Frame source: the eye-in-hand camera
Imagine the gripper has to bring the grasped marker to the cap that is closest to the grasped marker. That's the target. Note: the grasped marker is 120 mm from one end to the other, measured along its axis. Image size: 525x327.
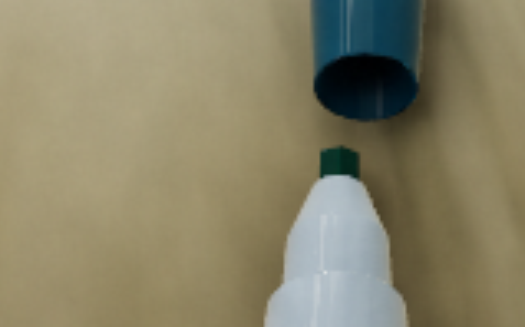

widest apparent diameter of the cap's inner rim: 99 px
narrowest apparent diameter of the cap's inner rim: 65 px
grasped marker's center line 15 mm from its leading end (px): [333, 245]
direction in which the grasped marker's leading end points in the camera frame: [-0.02, -0.72, 0.69]
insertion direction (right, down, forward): [-0.01, -0.74, 0.67]
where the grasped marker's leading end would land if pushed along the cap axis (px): [337, 85]
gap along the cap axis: 0.0103 m
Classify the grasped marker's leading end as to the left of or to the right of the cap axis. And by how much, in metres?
0.0038 m left
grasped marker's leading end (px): [335, 147]
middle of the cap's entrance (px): [366, 87]
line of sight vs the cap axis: 49°
